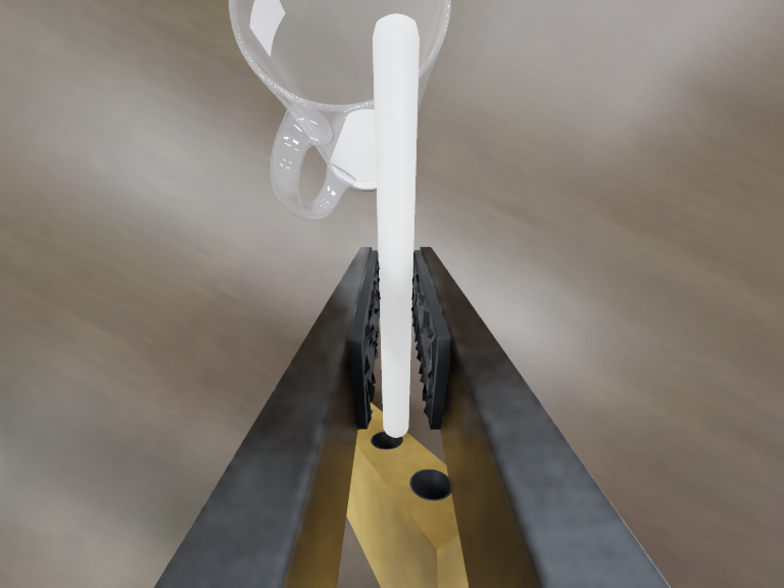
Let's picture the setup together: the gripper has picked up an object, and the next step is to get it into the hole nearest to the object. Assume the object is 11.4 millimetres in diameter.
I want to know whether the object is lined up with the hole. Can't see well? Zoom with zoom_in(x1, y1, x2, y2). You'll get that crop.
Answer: zoom_in(320, 350, 460, 490)
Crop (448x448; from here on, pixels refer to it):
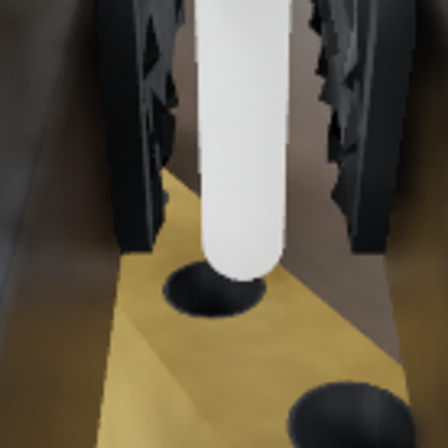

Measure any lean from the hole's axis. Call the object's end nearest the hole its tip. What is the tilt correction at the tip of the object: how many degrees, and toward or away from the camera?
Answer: 25° toward the camera

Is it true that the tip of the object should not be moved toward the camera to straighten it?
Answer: No

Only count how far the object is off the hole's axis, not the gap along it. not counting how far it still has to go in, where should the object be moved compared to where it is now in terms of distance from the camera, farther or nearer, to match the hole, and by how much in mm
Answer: nearer, 2.1 mm

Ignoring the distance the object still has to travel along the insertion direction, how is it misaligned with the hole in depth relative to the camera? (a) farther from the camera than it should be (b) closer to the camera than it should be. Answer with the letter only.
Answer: a

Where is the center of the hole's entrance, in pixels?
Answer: (214, 287)

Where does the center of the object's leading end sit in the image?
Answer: (243, 245)

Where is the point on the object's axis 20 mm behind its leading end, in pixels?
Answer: (243, 142)

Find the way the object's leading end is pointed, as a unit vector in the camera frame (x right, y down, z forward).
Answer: [0.01, 0.90, 0.43]

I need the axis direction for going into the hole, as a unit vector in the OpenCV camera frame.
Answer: [0.02, 1.00, 0.00]

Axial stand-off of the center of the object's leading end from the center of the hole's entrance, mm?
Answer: 4.5 mm

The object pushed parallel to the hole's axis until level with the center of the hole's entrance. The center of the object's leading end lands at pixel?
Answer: (243, 277)
